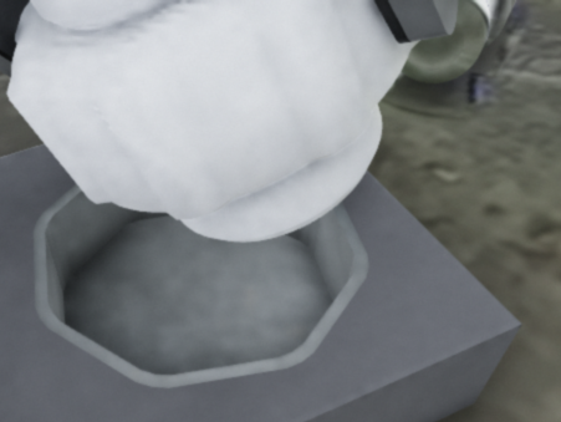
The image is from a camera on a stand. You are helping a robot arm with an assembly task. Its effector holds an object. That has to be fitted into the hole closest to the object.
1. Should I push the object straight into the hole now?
Not yet. Swing the object's top 24.5° right, pivoting on its leading end. Shift the object 1.64 cm left and 0.30 cm toward the camera. Then guide it straight in.
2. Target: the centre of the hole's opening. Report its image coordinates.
(194, 243)
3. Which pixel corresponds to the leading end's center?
(275, 165)
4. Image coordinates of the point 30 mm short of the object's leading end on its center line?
(211, 36)
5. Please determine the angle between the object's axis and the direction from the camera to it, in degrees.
52.9°
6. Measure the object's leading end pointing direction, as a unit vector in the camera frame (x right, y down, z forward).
[0.46, 0.58, 0.67]
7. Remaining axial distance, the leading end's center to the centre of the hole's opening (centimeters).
1.93 cm
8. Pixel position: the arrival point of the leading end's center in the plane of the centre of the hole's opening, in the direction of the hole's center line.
(269, 234)
